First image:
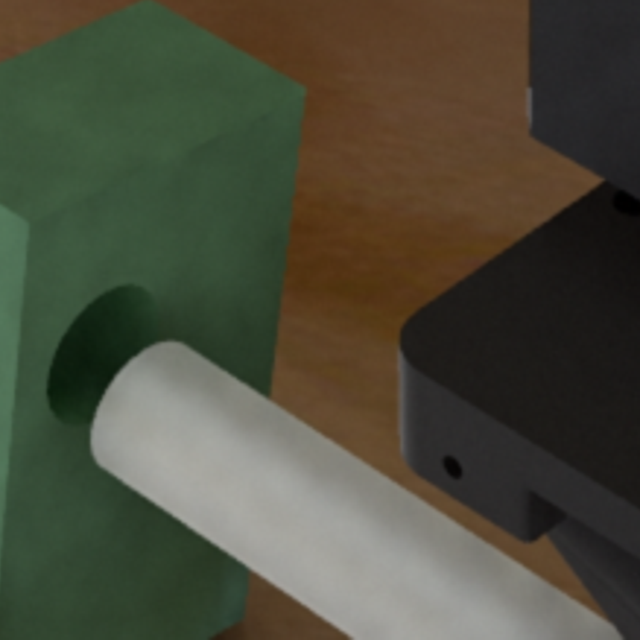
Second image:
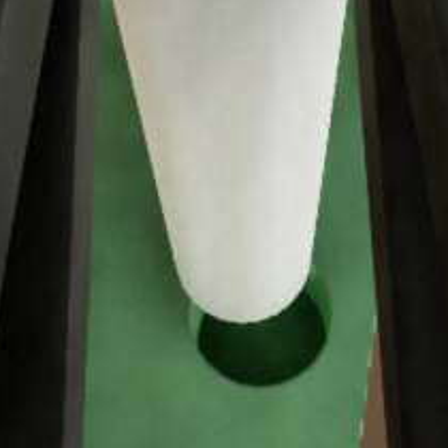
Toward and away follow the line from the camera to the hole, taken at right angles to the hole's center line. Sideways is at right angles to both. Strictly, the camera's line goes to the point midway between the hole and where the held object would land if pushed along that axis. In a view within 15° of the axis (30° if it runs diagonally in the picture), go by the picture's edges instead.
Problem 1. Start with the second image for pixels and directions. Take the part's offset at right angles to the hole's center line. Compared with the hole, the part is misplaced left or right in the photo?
Left
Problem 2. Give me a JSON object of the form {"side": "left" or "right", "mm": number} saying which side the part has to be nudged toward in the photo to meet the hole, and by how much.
{"side": "right", "mm": 2.2}
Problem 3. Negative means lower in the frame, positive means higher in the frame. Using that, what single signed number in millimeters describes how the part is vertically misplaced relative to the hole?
+6.6 mm
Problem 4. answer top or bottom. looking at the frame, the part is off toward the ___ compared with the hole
top
